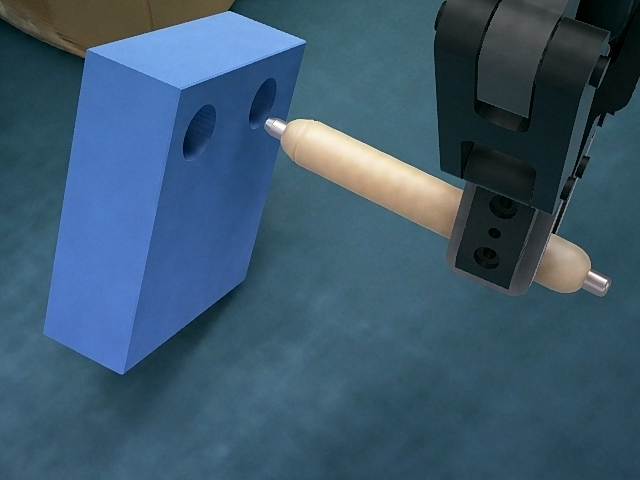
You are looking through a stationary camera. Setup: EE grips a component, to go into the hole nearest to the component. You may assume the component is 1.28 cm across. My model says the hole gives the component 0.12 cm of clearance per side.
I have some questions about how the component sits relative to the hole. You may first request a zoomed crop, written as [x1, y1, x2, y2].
[170, 10, 420, 260]
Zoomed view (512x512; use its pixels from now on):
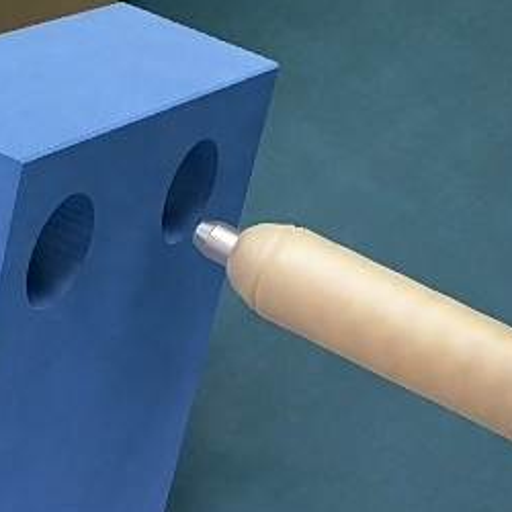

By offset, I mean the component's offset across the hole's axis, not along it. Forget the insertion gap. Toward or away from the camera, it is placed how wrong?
Too much toward the camera

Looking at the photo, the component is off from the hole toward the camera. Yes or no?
Yes

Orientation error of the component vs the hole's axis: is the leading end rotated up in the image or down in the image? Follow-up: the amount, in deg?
Up, 3 degrees

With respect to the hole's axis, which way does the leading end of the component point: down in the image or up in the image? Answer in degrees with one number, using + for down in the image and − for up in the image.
-3
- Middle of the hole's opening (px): (190, 191)
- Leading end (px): (197, 231)
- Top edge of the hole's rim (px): (211, 139)
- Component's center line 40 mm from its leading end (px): (467, 362)
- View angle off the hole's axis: 69 degrees
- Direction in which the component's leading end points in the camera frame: [-0.87, -0.44, 0.21]
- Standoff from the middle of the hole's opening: 6.5 mm
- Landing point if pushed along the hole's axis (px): (155, 213)
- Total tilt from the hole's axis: 4 degrees
